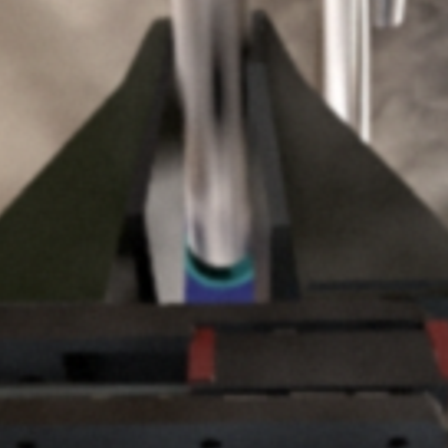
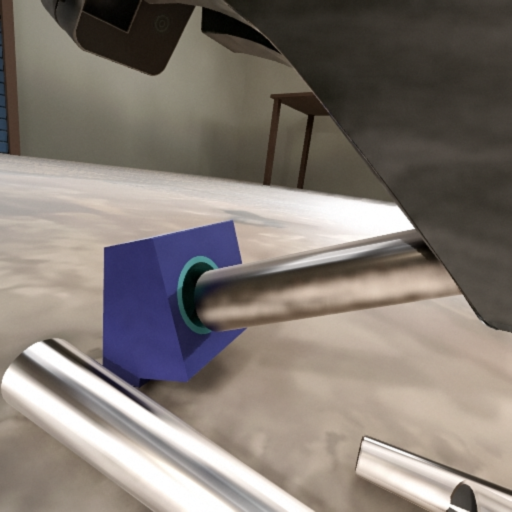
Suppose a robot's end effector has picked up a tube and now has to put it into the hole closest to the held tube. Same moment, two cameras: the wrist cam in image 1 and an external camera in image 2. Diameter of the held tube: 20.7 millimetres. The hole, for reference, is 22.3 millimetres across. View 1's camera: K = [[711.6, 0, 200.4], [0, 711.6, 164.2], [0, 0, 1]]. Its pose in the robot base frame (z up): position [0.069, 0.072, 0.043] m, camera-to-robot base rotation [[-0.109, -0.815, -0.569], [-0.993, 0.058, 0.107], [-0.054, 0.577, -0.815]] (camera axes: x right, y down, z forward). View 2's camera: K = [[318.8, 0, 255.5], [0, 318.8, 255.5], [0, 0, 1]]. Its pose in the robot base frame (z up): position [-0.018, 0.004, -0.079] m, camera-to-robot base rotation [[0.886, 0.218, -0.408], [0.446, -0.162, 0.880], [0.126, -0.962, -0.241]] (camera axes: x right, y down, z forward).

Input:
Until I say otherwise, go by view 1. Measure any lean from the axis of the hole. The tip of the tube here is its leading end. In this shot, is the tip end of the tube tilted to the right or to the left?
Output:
It's tilted to the left.
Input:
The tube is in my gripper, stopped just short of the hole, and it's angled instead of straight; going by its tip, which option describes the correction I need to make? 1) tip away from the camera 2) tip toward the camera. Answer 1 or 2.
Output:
2
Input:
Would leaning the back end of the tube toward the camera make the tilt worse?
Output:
Yes
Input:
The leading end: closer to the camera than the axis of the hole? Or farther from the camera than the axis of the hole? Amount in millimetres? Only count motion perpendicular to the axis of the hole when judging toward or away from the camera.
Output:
Farther, 2.6 mm
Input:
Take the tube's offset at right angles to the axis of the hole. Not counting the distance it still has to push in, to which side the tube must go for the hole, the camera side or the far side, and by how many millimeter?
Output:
To the camera side, 2.6 mm.
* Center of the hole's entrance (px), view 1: (223, 248)
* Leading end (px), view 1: (221, 234)
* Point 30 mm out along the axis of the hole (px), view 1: (213, 195)
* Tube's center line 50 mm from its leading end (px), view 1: (217, 151)
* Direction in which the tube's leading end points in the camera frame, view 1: [0.04, 0.49, 0.87]
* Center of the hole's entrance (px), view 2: (204, 294)
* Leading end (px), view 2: (215, 300)
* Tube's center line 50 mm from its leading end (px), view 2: (362, 274)
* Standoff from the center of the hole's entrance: 4.0 mm
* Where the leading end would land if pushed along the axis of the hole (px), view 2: (206, 301)
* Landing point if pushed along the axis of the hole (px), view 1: (222, 240)
